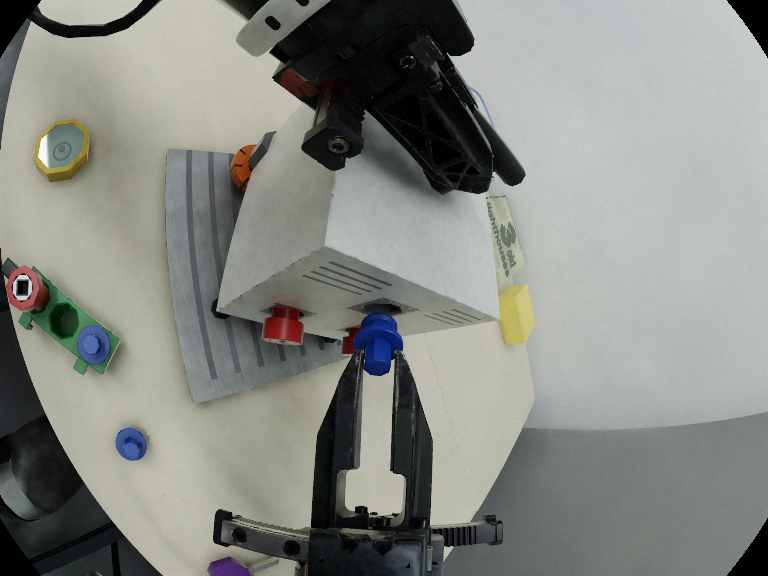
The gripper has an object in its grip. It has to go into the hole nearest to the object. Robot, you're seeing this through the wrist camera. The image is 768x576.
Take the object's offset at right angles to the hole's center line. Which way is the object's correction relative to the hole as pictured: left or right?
Right

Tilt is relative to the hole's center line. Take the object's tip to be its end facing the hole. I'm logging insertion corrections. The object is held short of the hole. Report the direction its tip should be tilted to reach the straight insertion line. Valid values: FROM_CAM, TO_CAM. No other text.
TO_CAM

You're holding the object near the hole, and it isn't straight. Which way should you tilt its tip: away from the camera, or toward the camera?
toward
